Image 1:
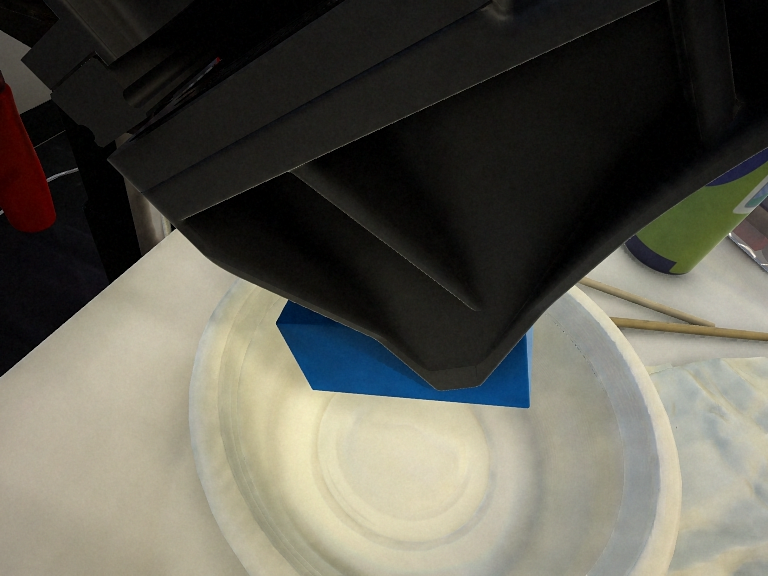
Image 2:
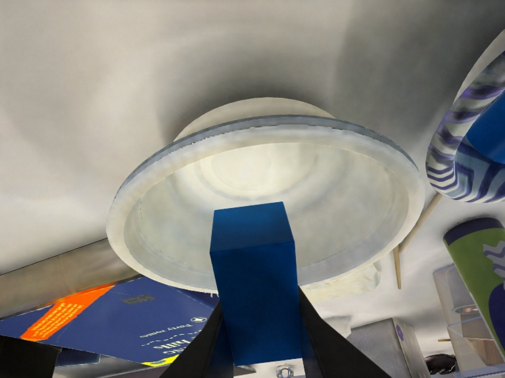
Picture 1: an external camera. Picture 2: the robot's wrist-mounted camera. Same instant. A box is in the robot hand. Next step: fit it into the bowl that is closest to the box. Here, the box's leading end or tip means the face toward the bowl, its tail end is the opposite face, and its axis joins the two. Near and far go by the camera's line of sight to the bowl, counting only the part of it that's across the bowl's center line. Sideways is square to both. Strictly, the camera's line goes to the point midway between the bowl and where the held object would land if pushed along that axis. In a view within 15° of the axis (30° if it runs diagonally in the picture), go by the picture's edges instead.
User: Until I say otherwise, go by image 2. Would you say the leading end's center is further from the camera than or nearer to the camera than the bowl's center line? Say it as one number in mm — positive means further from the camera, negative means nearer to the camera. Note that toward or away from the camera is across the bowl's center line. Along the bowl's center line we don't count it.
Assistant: -11.7

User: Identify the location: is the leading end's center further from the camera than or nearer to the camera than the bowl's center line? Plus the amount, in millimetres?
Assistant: Nearer, 11.7 mm

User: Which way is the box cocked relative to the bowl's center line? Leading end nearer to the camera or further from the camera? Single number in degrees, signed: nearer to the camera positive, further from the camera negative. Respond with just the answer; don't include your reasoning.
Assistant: -26

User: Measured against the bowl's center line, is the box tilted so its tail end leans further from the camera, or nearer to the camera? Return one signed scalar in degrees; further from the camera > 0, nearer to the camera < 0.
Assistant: -26

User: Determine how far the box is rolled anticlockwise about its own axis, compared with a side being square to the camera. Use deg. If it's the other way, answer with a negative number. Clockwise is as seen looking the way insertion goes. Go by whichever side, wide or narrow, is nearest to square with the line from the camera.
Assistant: +2
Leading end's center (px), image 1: (422, 356)
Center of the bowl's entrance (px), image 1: (447, 378)
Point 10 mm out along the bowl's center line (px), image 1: (457, 362)
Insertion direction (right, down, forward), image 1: [-0.21, 0.64, 0.74]
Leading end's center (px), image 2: (256, 261)
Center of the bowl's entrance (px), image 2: (267, 241)
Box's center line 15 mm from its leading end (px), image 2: (258, 285)
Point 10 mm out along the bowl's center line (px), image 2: (269, 259)
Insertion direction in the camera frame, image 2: [-0.09, -0.79, 0.61]
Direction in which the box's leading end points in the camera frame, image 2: [-0.05, -0.44, 0.90]
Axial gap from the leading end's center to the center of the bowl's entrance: 15.8 mm
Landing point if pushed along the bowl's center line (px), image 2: (253, 232)
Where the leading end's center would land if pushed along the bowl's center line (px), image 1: (409, 383)
